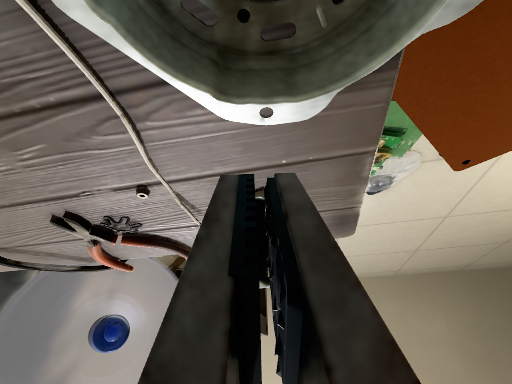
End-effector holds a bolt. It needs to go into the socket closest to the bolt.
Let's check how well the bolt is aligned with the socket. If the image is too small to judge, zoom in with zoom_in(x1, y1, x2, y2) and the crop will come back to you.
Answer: zoom_in(140, 30, 450, 340)
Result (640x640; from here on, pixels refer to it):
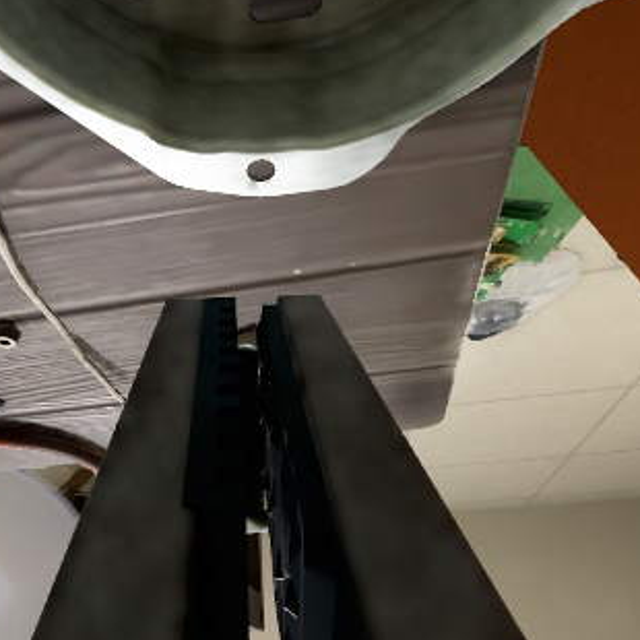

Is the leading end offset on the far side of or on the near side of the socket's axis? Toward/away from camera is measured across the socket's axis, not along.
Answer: far side

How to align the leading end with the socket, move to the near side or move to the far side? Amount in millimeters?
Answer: near side, 9.6 mm

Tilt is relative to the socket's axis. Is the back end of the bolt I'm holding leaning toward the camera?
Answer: No.

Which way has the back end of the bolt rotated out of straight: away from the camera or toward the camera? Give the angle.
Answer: Away from the camera, 15°

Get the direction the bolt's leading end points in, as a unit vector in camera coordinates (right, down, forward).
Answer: [-0.03, -0.96, 0.28]

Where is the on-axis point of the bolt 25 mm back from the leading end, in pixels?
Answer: (250, 523)

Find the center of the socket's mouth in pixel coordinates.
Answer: (261, 170)

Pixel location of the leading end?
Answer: (243, 346)

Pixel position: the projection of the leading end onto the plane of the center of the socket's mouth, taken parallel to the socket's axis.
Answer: (239, 214)
